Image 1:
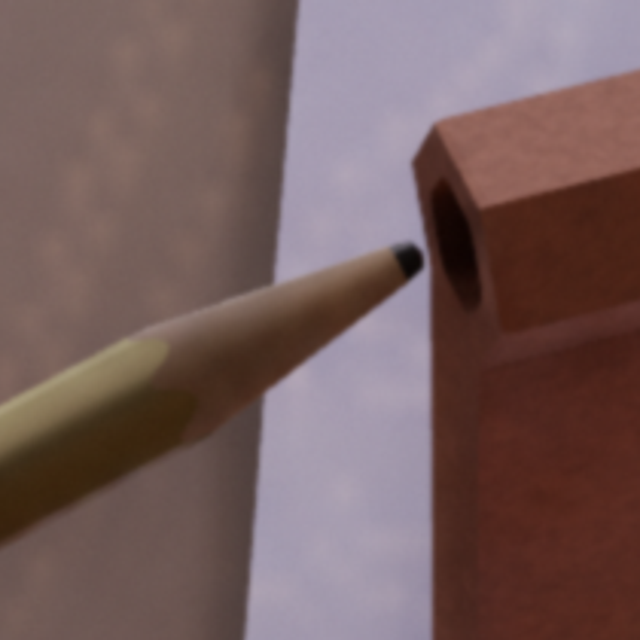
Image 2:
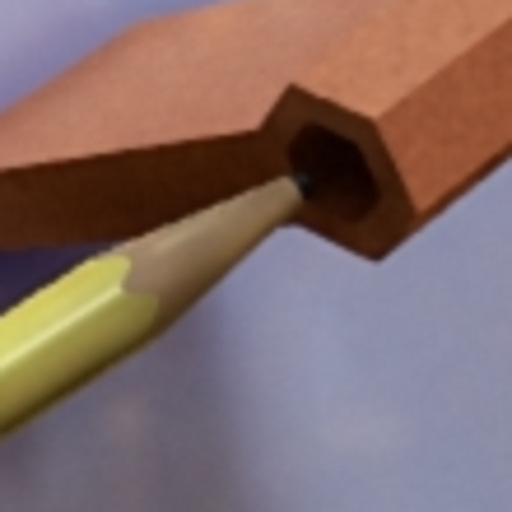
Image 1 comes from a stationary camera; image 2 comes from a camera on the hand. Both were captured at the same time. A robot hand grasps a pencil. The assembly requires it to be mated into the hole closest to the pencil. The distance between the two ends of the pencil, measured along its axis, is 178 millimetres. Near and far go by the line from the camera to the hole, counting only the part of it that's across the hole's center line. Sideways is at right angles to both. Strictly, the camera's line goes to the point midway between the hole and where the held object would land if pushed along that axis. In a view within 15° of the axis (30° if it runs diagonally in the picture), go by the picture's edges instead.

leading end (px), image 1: (422,251)
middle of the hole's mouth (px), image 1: (456,246)
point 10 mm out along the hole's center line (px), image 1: (292,288)
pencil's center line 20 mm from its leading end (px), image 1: (116,415)
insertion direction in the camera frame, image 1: [0.96, -0.23, 0.19]
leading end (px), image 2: (310,179)
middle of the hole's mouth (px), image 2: (332,173)
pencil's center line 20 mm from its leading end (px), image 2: (85,325)
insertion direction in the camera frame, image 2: [0.75, -0.46, 0.48]
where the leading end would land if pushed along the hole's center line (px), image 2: (326,167)
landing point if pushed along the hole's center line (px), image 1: (452,243)
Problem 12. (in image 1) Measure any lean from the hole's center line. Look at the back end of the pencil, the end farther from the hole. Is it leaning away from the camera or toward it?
Away
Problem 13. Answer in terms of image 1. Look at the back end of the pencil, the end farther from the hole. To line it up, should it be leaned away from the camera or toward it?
Toward it
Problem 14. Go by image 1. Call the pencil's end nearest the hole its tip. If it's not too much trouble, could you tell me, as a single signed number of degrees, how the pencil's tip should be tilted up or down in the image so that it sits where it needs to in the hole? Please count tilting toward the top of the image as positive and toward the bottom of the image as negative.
-14°
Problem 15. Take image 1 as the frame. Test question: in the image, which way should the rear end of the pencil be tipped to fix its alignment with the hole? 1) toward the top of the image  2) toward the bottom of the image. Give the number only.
1
